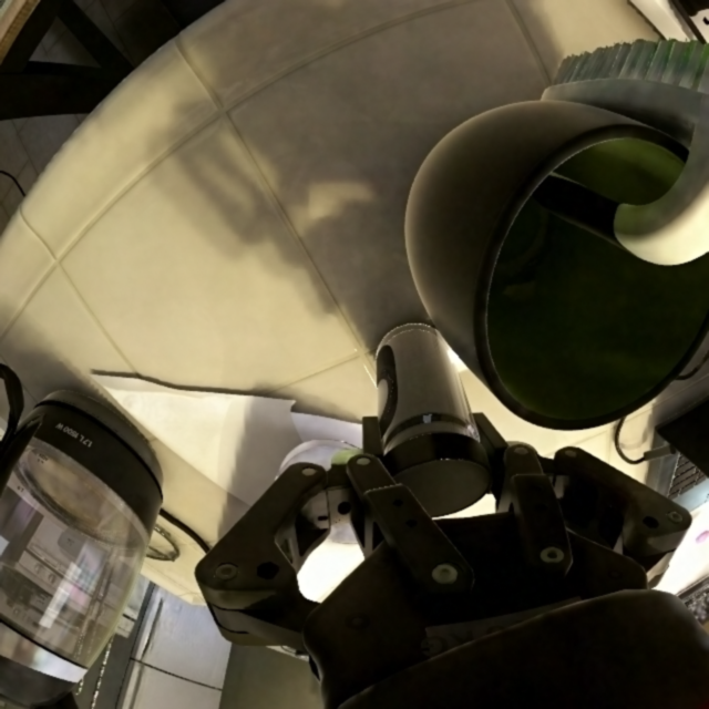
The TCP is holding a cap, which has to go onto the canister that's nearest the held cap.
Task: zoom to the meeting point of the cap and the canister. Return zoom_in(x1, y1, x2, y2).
zoom_in(360, 350, 540, 530)
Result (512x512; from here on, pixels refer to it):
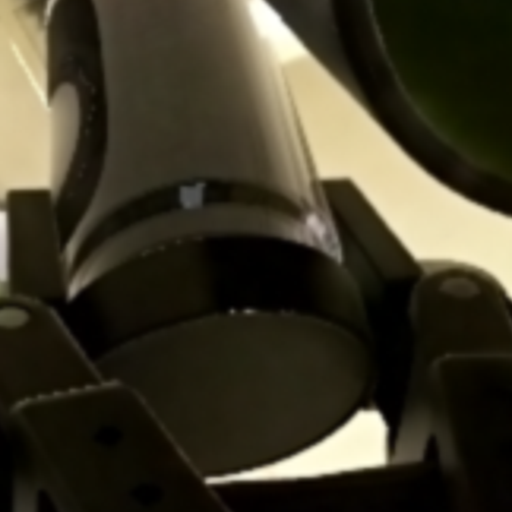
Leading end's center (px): (206, 336)
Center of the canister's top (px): (201, 300)
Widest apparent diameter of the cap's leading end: 316 px
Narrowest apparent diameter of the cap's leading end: 176 px
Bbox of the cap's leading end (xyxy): [49, 233, 359, 417]
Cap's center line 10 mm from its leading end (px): (216, 395)
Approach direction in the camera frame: [0.03, -0.53, 0.85]
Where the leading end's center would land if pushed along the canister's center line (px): (200, 301)

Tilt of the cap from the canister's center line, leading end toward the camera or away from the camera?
Toward
